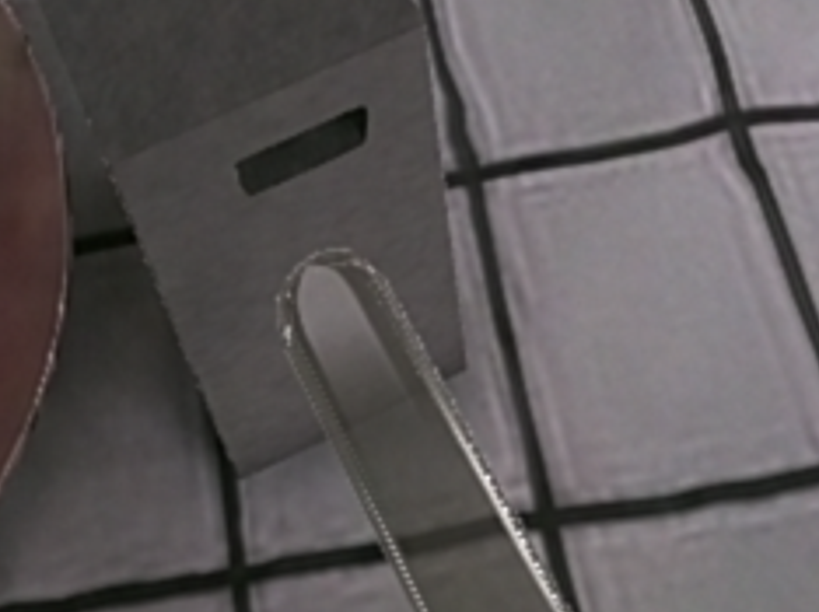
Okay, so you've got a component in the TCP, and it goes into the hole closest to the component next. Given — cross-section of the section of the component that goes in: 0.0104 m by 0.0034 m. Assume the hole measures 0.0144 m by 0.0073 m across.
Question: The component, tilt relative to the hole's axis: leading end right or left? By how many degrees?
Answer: Left, 1°
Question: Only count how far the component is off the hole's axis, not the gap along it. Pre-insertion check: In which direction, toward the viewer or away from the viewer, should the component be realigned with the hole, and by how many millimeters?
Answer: Away from the viewer, 9.1 mm
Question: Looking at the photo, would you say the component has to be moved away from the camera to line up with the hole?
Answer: Yes
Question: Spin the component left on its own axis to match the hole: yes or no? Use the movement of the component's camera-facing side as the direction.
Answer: No
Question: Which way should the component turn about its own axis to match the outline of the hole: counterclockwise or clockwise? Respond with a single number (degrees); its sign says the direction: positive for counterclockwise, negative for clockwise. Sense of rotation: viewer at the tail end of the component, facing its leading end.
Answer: -19
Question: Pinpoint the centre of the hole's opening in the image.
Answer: x=303, y=152
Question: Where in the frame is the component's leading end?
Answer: x=310, y=264
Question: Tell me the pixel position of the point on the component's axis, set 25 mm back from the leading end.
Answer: x=448, y=525
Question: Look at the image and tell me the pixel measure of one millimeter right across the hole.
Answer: 10.3
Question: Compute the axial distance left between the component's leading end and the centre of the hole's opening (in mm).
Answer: 15.4 mm
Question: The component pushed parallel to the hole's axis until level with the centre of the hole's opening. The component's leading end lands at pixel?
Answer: x=243, y=128
